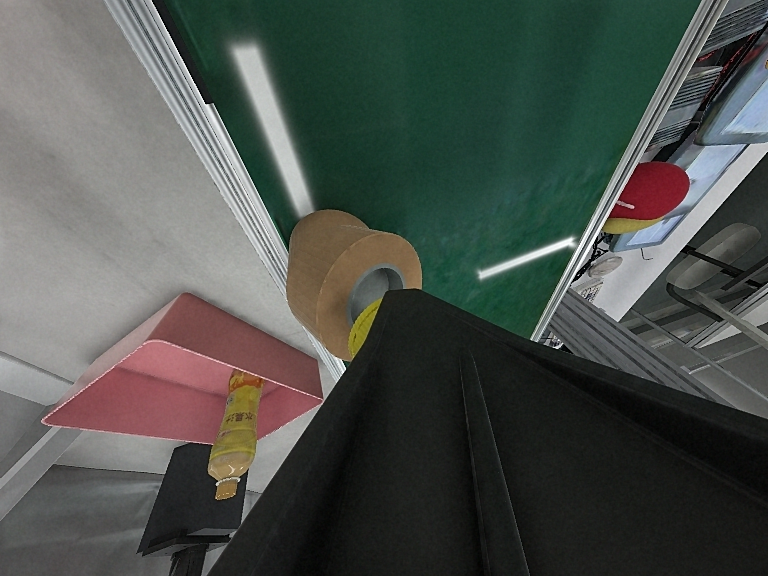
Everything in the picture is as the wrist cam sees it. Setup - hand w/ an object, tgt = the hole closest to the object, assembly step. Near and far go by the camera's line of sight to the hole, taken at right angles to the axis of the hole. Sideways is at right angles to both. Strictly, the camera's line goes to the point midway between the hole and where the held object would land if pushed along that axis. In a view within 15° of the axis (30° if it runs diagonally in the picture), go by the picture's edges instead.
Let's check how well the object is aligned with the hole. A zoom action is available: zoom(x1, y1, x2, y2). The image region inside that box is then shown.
zoom(250, 230, 470, 450)
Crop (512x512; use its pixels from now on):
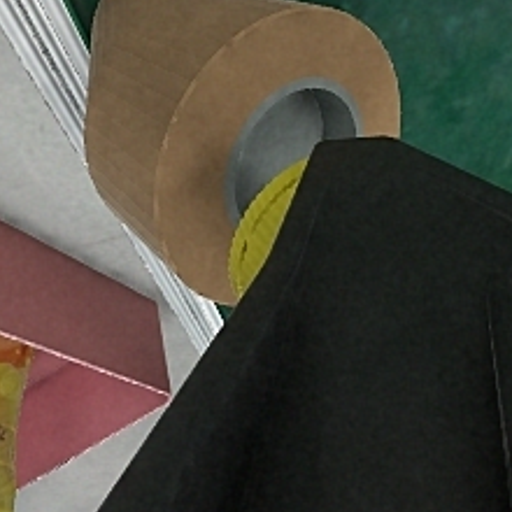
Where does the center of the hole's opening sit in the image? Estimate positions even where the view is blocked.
(301, 165)
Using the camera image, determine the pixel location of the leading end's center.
(313, 236)
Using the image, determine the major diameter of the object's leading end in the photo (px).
191
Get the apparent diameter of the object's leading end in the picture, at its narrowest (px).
125
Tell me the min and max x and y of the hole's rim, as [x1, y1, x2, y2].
[234, 88, 356, 238]
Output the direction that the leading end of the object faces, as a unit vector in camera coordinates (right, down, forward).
[-0.56, -0.37, 0.74]
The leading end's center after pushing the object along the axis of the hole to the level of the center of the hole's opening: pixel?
(242, 190)
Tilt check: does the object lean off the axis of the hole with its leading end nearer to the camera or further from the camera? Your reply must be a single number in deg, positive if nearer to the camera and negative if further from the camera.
-3
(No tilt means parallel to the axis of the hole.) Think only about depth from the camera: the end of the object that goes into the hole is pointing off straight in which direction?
Away from the camera
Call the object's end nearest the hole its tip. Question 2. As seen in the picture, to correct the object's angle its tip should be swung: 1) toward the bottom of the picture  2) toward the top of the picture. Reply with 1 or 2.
1
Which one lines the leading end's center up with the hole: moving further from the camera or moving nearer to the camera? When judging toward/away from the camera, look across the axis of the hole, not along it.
Further
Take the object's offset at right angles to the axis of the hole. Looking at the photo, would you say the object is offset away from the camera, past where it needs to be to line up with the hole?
No
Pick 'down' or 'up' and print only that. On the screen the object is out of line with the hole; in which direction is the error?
down
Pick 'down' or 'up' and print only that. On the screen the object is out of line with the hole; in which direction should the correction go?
up
